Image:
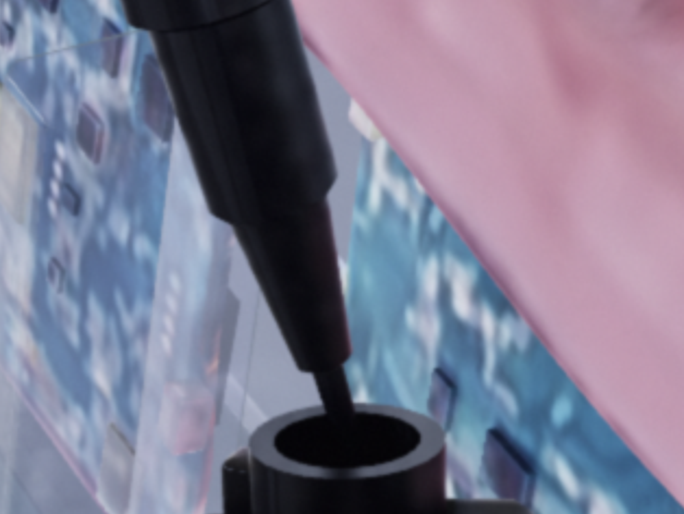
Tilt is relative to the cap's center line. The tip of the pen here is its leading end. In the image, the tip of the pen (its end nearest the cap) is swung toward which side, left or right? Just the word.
right

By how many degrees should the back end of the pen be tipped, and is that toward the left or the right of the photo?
14°, toward the right.

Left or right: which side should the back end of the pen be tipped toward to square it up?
Right

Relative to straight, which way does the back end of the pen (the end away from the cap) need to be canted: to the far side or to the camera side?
Far side

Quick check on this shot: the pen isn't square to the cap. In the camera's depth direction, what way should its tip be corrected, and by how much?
Toward the camera, 4°

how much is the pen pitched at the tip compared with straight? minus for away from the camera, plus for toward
-4°
